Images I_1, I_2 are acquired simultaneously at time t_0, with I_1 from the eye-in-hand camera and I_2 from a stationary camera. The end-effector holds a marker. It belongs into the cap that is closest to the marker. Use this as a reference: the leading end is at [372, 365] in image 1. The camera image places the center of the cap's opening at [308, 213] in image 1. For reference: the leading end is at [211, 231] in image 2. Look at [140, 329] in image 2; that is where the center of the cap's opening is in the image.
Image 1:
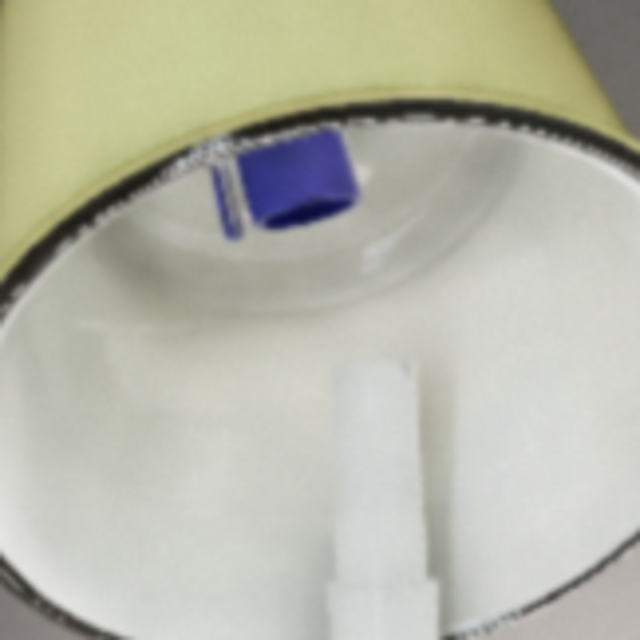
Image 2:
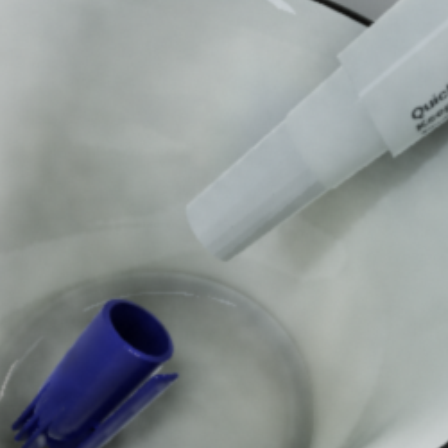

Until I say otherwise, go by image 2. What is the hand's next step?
Swing the marker's rear end 9° left and 8° farther from the camera, pivoting on its leading end. Move the marker 2.1 mm right and 2.4 mm closer to the camera. Then push it straight in.
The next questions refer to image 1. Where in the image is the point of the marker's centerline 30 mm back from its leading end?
[382, 581]
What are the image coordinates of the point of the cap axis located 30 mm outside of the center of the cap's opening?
[364, 422]
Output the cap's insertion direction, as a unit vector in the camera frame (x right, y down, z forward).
[-0.26, -0.97, 0.02]
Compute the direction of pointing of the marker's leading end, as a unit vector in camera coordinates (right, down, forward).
[-0.04, -1.00, 0.02]
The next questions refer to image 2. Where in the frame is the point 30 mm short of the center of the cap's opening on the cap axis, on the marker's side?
[246, 211]
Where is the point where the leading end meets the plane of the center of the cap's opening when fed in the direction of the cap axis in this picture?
[136, 317]
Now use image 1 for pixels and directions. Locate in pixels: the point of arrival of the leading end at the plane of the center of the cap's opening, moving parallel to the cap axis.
[330, 208]
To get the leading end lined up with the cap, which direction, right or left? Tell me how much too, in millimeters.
Left, 3.2 mm
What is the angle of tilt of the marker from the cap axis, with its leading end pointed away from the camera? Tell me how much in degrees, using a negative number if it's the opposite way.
0
